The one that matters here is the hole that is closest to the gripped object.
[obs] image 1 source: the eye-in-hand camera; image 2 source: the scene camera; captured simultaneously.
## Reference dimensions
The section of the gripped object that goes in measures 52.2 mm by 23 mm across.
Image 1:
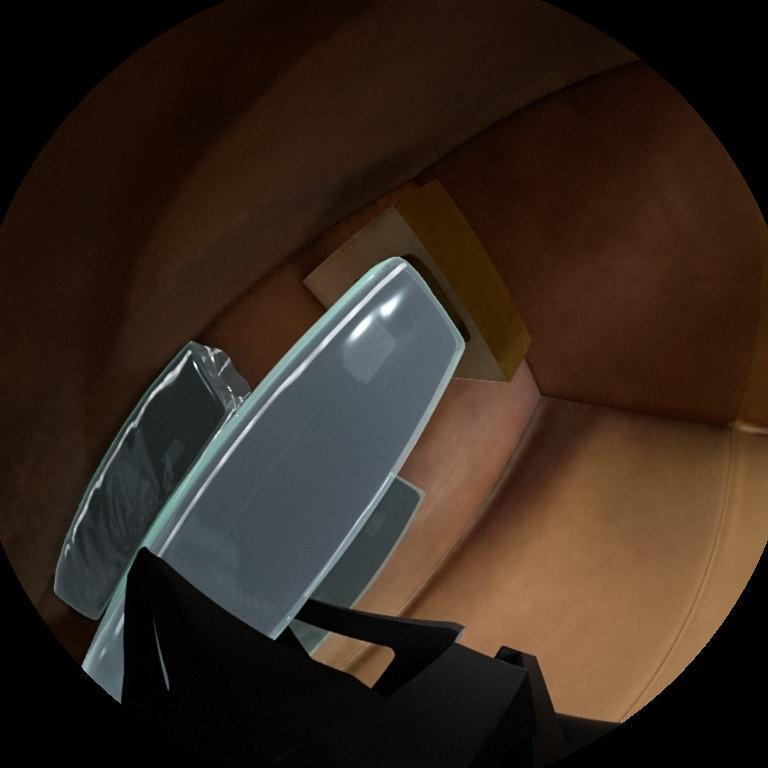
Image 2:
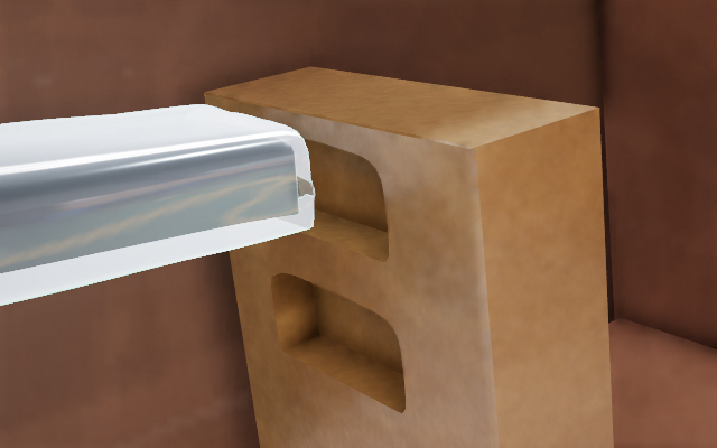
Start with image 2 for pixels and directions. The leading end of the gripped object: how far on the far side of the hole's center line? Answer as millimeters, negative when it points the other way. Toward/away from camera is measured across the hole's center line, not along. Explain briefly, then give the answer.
Image 2: leading end at (246, 160), hole at (314, 190)
Image 1: leading end at (423, 308), hole at (431, 302)
Let g be the gap along the axis, d the offset away from image 2's camera, and s the offset downward in image 2
s ≈ -10.8 mm
In image 2 it looks 12.4 mm out along the axis: 0.86 g + 0.51 d + 0.01 s = 12.4
In image 1 it looks -0.9 mm across the axis (right is positive): -1.0 d - 0.09 s = -0.9
Solving: g = 13.4 mm, d = 1.9 mm
So: 1.9
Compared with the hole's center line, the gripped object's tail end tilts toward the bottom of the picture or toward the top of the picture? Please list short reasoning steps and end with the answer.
Leading end at (246, 160)
30 mm back along its center line: (122, 186)
If it were straight, that would be at (122, 195)
The difference has a component of 8.3 px toward the top of the picture
At about 4.86 px/mm, that's 8.3 / 4.86 = 1.7 mm
Its tail end leans asin(1.7 / 30) = 3° that way, so its leading end points toward the bottom of the picture
So: up
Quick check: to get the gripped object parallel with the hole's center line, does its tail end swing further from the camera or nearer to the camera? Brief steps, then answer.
If it were straight, the gripped object would be seen about 62° from end-on
It's seen about 60° from end-on
Its tail end leans 62 - 60 = 2° nearer to the camera, so its leading end points further from the camera
So: further
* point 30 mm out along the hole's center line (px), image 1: (394, 344)
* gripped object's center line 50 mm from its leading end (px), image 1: (351, 400)
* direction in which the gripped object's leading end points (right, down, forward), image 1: [0.56, -0.75, 0.35]
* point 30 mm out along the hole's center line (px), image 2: (199, 226)
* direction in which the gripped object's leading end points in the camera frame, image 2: [0.79, -0.21, 0.58]
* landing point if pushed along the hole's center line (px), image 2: (296, 145)
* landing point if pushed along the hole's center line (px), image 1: (439, 290)
